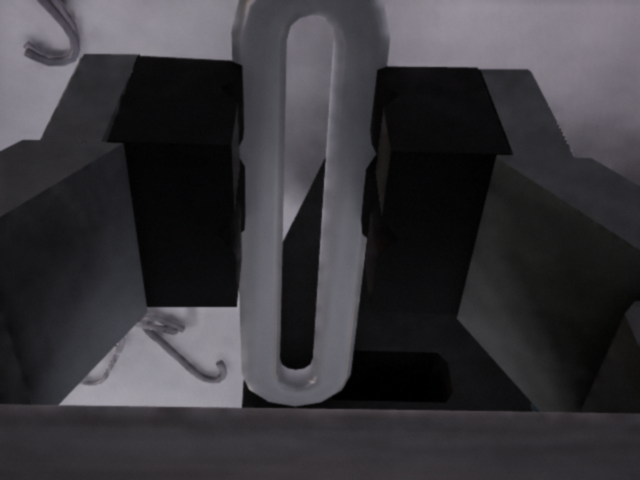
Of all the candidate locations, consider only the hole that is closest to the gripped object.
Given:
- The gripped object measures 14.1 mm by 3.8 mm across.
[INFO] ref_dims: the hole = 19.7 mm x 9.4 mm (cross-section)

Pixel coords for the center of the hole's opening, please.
(387, 375)
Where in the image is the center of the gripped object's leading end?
(294, 399)
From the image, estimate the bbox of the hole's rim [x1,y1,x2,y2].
[322, 349, 452, 402]
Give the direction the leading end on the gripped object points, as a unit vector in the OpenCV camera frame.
[-0.05, 0.76, 0.65]
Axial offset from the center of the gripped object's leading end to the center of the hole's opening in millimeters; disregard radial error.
7.0 mm
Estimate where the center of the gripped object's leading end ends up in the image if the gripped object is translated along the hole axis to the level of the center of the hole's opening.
(292, 428)
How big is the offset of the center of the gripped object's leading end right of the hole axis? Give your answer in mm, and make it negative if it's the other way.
-12.5
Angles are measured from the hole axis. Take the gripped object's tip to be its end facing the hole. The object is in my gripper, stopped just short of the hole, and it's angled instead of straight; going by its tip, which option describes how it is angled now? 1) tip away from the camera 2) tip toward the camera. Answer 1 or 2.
2
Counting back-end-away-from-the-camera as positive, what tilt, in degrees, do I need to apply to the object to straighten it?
-2 degrees
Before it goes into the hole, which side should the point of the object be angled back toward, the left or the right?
It should be angled back toward the left.
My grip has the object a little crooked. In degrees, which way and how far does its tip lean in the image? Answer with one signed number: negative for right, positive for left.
-2°
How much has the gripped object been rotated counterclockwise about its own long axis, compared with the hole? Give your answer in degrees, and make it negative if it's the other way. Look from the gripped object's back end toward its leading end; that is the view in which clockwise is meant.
0
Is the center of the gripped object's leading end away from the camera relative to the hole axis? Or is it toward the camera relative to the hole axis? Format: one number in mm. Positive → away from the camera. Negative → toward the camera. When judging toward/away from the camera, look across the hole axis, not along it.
-12.1
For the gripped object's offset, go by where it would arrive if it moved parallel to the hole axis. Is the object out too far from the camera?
No
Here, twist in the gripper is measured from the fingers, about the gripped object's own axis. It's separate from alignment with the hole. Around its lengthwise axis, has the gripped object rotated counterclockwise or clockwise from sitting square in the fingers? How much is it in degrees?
Counterclockwise, 1°
